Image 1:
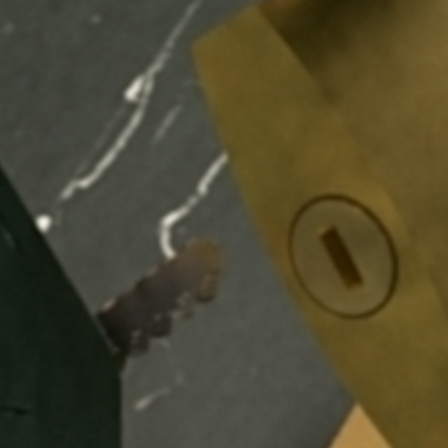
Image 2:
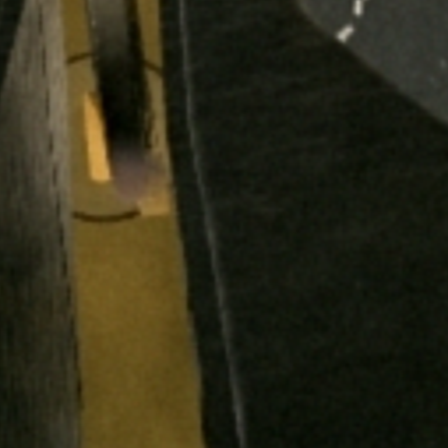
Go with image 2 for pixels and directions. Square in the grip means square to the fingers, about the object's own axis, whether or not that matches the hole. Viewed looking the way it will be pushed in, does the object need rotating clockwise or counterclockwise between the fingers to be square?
clockwise

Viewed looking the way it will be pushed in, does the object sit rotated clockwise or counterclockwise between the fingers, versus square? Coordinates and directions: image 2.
counterclockwise

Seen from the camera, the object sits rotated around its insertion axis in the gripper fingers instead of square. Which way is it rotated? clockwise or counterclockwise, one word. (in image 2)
counterclockwise

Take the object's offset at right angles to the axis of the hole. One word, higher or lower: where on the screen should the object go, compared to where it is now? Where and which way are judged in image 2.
higher

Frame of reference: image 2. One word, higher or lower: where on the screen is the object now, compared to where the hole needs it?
lower

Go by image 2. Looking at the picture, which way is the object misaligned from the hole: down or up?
Down

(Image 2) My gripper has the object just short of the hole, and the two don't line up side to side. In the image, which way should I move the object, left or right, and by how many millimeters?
Left, 4.1 mm

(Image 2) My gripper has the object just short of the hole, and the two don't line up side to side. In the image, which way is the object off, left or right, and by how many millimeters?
Right, 4.1 mm

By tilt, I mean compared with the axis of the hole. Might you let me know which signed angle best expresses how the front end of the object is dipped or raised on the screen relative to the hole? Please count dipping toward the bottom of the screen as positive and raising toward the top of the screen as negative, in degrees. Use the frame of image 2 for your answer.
+5.5°
